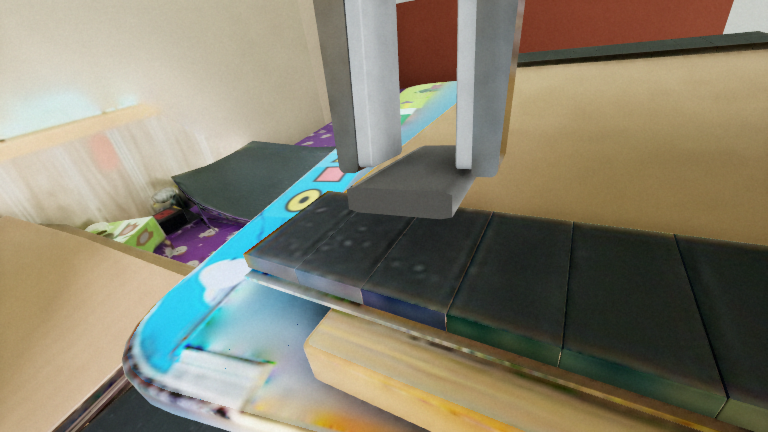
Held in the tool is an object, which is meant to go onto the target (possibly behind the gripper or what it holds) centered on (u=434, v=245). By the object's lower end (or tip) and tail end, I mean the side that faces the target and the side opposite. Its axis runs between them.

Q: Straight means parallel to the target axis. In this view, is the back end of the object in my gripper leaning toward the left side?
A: No
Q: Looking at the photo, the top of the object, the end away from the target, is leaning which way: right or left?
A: right
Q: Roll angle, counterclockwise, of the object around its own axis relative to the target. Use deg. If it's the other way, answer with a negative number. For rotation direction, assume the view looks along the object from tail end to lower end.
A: 6.2
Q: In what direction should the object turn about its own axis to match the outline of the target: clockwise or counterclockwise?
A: clockwise
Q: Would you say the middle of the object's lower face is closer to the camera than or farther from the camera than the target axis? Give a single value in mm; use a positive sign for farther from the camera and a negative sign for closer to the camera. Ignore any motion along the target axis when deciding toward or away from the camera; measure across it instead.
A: -0.1
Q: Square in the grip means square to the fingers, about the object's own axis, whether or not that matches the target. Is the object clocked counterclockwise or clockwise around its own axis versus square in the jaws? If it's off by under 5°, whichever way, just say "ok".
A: ok
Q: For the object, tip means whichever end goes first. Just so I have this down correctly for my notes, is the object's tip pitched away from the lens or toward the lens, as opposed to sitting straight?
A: Toward
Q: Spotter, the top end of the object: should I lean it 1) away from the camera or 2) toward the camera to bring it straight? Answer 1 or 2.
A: 2
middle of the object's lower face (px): (431, 182)
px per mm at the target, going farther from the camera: 2.4
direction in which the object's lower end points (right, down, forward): [0.07, 0.93, 0.36]
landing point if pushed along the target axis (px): (435, 245)
